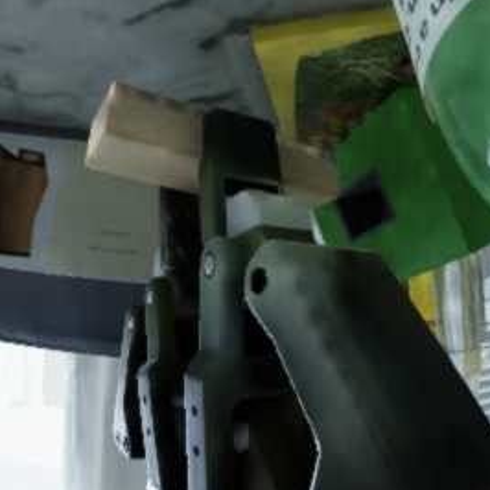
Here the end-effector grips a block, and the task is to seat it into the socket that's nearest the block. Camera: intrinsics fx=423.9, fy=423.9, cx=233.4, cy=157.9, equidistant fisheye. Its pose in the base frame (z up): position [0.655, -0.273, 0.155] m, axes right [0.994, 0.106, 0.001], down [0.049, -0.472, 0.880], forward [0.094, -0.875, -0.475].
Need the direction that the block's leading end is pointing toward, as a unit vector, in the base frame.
[0.91, -0.41, -0.01]
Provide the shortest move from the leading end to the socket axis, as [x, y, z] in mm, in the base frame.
[-2.7, -22.0, 6.2]
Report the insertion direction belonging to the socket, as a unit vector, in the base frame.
[0.93, -0.20, -0.31]
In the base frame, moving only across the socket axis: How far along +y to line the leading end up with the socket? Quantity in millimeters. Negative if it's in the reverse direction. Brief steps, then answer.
Move down in the image ≈ 11.8 mm, along [0.24, -0.30, 0.92]
Move farther from the camera ≈ 19.8 mm, along [-0.28, -0.93, -0.23]
y: 11.8 × -0.3 + 19.8 × -0.93 = -22.0 mm
Answer: -22.0
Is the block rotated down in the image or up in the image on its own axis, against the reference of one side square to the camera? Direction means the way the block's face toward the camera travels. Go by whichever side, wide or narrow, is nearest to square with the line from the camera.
up
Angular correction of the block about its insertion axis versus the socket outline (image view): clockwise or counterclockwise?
counterclockwise
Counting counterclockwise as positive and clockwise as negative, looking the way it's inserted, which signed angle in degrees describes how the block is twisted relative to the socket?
-6°
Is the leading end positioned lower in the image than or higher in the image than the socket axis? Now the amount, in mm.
11.8 mm higher
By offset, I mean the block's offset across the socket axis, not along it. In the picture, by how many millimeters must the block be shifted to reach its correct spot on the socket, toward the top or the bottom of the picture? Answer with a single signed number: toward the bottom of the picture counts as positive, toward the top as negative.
+11.8 mm
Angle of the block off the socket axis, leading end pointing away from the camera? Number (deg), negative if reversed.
8
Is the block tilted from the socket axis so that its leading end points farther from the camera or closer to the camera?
farther
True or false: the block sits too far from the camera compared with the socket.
False
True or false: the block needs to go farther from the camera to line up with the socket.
True
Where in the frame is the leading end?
[315, 186]
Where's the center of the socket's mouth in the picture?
[361, 207]
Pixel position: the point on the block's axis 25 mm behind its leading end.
[253, 171]
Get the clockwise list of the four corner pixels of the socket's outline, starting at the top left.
[336, 200], [372, 172], [391, 216], [351, 239]
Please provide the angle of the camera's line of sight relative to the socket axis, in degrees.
50
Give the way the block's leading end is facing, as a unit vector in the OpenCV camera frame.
[0.87, 0.23, 0.44]
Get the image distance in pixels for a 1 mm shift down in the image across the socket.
2.4
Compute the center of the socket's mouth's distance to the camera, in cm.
18.2 cm
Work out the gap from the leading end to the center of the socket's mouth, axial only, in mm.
34.6
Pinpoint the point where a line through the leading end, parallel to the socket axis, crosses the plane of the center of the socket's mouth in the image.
[386, 171]
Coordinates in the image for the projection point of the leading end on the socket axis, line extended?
[293, 225]
